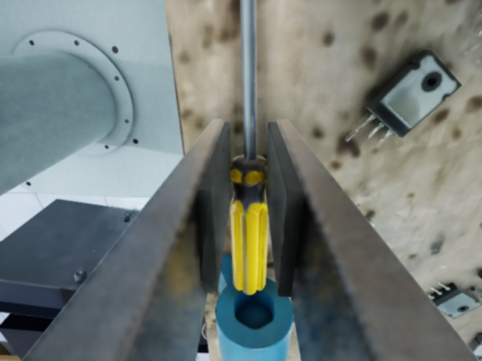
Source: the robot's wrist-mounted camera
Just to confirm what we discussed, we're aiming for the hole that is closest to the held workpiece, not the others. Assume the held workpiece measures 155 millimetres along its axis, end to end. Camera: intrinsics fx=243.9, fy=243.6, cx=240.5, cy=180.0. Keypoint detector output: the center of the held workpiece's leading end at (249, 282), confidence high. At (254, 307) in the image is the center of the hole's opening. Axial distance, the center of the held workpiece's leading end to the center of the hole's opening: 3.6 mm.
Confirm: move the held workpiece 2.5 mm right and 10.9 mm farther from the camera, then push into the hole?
No. That move goes the wrong way. Swing the held workpiece's tail end 3 deg closer to the camera, pivoting on its leading end. Move the held workpiece 2.5 mm right and 10.9 mm closer to the camera. Then guide it straight in.

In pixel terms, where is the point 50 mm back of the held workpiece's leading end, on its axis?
(248, 199)

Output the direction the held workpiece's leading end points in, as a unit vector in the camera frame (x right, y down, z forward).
[0.02, 0.89, 0.46]

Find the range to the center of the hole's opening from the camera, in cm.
13.2 cm

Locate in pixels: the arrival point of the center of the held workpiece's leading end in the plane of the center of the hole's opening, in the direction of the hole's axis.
(249, 287)

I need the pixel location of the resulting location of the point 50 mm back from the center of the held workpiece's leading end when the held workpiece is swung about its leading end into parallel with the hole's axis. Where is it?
(249, 202)
